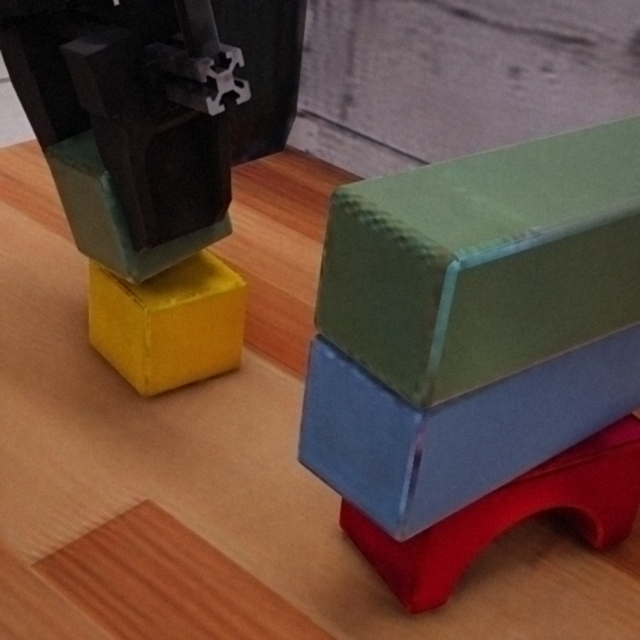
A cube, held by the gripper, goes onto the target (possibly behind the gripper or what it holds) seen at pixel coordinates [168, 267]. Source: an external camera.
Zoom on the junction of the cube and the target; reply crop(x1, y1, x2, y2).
crop(0, 90, 340, 430)
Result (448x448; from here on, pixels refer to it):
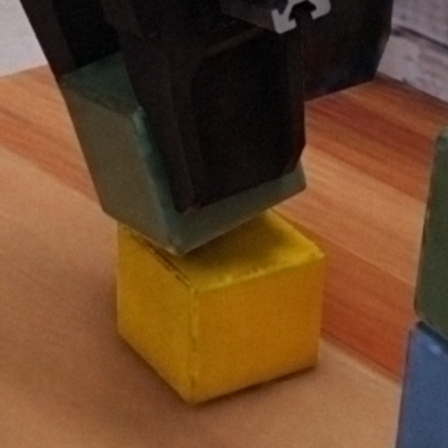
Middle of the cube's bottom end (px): [205, 203]
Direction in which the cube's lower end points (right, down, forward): [0.18, 0.83, 0.52]
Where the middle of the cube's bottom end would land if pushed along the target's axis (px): [204, 232]
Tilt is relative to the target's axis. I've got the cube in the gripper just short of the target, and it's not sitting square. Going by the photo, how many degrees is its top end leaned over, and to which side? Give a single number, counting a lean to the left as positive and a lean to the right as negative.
16°
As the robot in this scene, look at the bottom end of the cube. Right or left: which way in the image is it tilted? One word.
right
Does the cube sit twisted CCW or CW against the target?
It sits twisted 2° CCW.
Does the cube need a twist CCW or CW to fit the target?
It needs a 2° twist CW.
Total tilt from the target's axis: 16°
